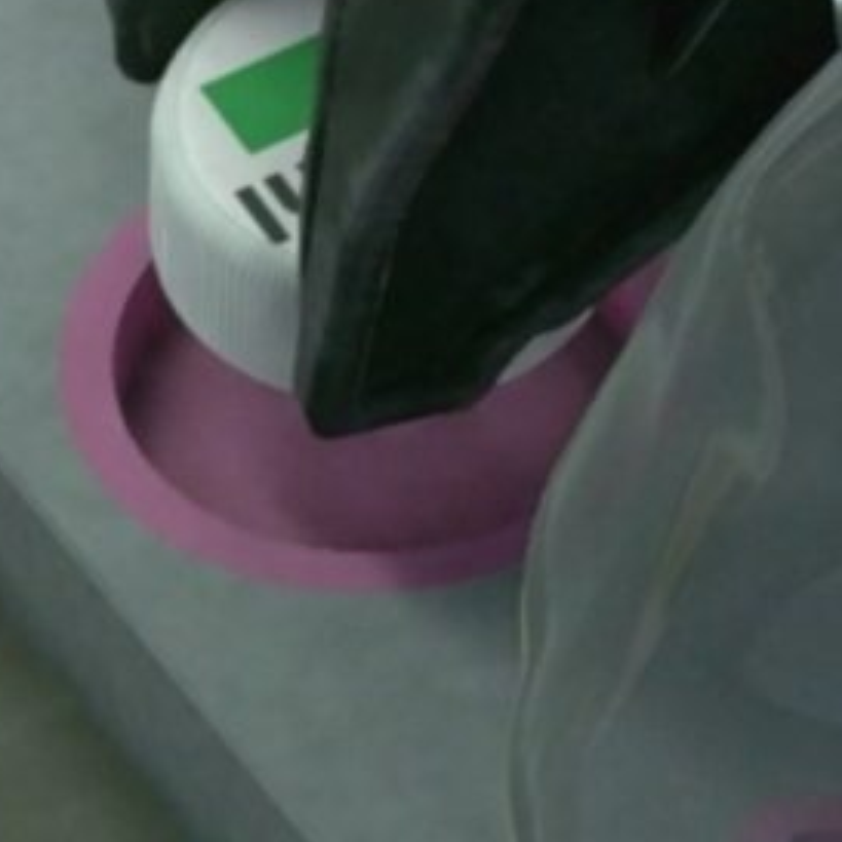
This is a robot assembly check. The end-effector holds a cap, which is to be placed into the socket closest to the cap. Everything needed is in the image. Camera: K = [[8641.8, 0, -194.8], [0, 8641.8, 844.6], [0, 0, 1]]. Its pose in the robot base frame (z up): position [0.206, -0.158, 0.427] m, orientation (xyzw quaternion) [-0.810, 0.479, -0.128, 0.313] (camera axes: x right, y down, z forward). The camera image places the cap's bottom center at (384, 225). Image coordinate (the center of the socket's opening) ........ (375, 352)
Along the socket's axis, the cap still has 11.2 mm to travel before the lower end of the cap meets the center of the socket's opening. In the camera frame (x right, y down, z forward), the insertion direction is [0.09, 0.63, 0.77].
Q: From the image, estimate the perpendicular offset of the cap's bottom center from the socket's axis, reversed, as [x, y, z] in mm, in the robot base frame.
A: [-2.1, 0.1, 0.0]
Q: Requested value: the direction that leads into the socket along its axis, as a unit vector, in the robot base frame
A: [0.00, 0.00, -1.00]
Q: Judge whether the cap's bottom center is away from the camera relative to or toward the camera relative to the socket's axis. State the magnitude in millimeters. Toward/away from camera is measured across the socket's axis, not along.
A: 1.7 mm away
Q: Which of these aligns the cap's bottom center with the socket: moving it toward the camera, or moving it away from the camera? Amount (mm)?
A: 1.7 mm toward
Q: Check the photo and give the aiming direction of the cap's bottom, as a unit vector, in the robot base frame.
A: [0.03, 0.06, -1.00]
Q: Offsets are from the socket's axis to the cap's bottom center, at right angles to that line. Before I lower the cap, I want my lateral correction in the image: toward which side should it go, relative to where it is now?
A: The left.
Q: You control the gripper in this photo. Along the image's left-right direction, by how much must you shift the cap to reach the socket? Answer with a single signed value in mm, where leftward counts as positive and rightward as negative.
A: +1.2 mm
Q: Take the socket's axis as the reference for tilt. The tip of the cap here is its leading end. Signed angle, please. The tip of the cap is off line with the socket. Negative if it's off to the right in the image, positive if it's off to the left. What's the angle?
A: 2°
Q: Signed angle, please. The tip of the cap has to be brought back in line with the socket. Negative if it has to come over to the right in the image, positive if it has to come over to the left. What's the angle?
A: -2°
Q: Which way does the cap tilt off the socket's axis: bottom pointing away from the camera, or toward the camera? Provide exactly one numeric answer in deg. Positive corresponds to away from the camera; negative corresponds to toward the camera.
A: 3
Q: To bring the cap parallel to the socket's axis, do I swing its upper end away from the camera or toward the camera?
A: away
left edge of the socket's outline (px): (111, 369)
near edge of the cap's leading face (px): (395, 408)
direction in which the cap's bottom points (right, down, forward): [0.06, 0.59, 0.81]
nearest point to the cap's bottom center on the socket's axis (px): (368, 244)
